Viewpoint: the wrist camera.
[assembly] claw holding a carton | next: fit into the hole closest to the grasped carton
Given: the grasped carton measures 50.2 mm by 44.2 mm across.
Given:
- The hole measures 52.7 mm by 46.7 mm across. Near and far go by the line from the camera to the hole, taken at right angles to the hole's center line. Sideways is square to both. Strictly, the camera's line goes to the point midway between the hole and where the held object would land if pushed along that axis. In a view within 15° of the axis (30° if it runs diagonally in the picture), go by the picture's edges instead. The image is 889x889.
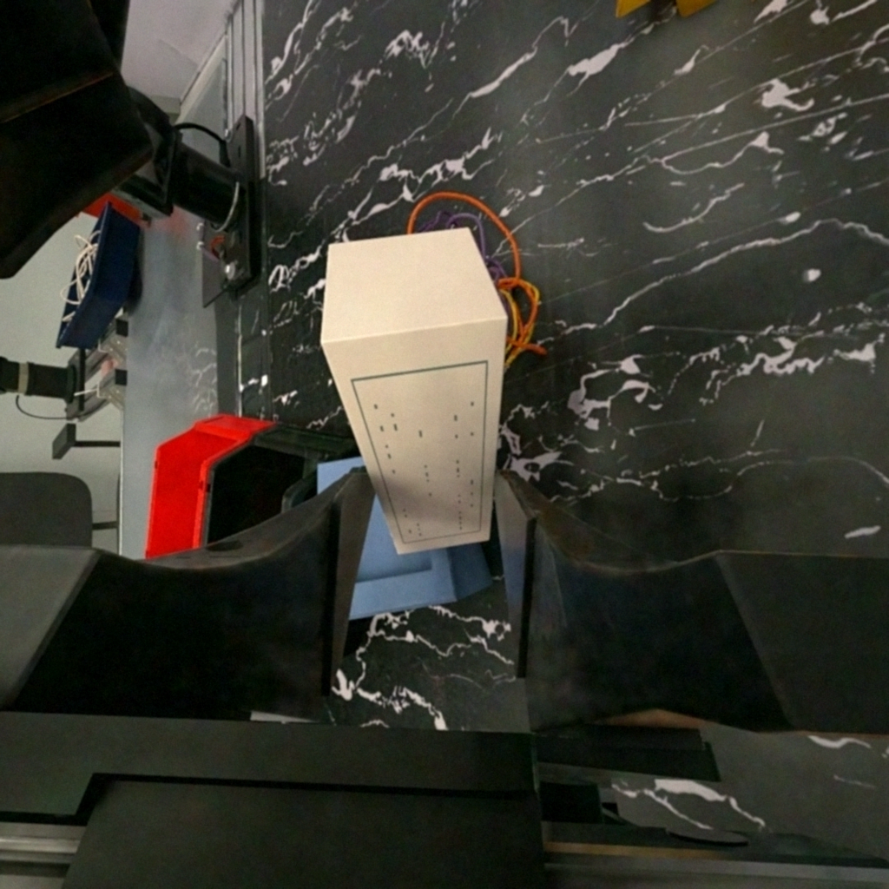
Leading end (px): (436, 502)
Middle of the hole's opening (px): (383, 527)
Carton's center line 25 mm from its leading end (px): (433, 475)
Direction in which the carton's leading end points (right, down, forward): [0.05, 0.62, 0.78]
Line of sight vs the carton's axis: 30°
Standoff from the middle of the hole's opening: 14 mm
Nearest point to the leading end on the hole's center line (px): (377, 520)
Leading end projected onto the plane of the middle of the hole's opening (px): (439, 510)
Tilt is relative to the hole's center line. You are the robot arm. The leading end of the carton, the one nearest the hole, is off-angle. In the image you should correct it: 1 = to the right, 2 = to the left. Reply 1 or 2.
1
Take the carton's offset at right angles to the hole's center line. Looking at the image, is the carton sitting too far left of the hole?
No
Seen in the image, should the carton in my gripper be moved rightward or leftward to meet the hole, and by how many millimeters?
Leftward, 31 mm
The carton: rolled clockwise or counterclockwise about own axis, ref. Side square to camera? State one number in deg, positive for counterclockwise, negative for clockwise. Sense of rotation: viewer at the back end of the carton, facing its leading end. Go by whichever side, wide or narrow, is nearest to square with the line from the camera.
1
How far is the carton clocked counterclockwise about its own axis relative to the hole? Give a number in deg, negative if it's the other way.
0
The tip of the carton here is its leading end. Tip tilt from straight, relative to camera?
9° toward the camera.
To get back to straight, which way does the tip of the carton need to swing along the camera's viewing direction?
Away from the camera
